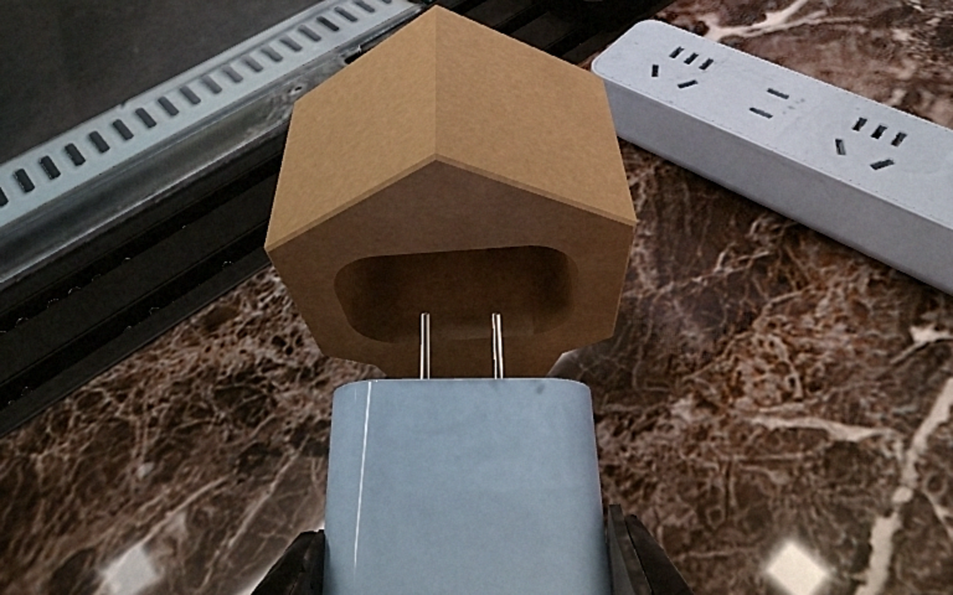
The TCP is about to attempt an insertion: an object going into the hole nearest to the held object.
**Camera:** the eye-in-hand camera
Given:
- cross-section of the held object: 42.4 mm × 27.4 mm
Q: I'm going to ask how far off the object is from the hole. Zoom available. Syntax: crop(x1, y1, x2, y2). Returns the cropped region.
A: crop(190, 65, 720, 595)
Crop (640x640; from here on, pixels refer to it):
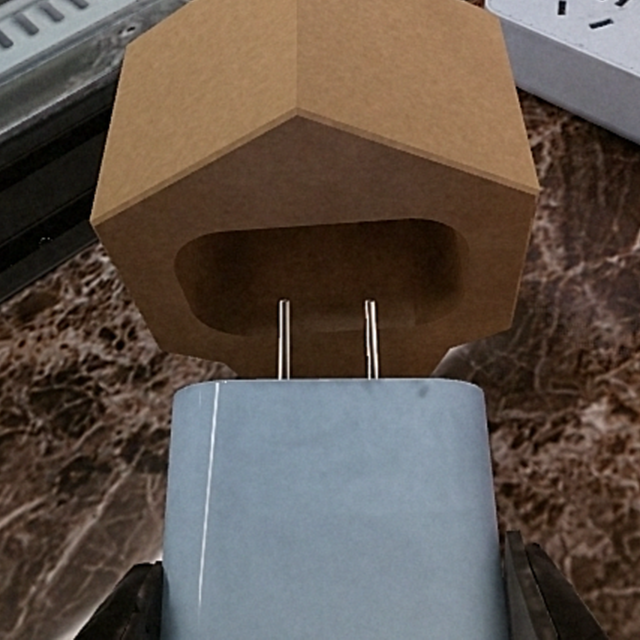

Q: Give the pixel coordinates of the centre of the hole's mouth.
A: (324, 283)

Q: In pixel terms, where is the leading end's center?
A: (327, 303)

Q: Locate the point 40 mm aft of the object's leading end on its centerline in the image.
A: (331, 585)

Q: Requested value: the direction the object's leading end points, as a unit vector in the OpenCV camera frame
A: [-0.03, -0.91, 0.41]

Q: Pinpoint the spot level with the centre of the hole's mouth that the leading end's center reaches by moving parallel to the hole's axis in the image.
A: (326, 289)

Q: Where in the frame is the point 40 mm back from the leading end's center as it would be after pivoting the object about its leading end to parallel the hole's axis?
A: (332, 577)

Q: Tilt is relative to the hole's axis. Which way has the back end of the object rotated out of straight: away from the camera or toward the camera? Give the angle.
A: Away from the camera, 11°

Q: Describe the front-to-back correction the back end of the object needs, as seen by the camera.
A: Leaning toward the camera

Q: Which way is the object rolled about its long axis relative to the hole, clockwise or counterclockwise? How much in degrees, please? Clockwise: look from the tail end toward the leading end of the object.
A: Clockwise, 8 degrees

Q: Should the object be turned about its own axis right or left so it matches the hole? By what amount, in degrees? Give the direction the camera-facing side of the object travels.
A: Left, 8 degrees

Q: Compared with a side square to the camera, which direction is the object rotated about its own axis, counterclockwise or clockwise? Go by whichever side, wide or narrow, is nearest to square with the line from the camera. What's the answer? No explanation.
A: Clockwise

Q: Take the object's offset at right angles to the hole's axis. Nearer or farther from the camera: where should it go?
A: nearer

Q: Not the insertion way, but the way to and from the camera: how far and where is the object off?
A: 2 mm too far from the camera

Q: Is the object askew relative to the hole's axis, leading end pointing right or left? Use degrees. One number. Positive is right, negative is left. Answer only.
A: 0
